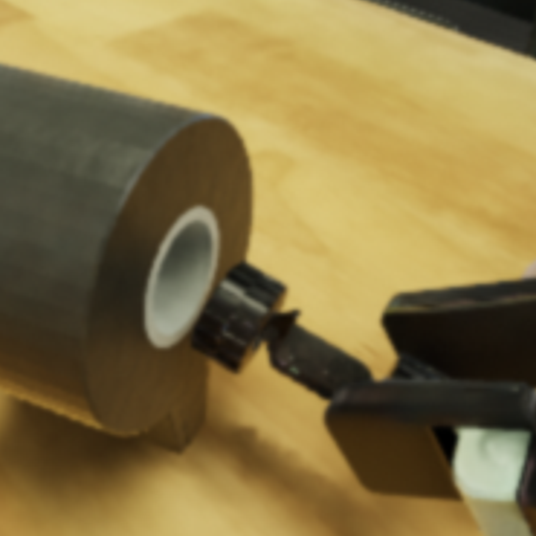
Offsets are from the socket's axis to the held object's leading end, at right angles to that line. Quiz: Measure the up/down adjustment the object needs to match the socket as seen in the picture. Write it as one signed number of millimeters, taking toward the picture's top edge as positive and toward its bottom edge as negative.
+3.0 mm

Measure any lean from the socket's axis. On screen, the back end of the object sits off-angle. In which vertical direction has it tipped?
Down

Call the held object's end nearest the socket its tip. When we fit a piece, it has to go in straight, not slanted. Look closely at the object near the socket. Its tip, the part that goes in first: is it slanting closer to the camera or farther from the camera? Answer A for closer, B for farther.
A

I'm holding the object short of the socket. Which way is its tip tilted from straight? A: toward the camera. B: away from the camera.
A

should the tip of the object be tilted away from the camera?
yes

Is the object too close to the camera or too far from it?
Too far
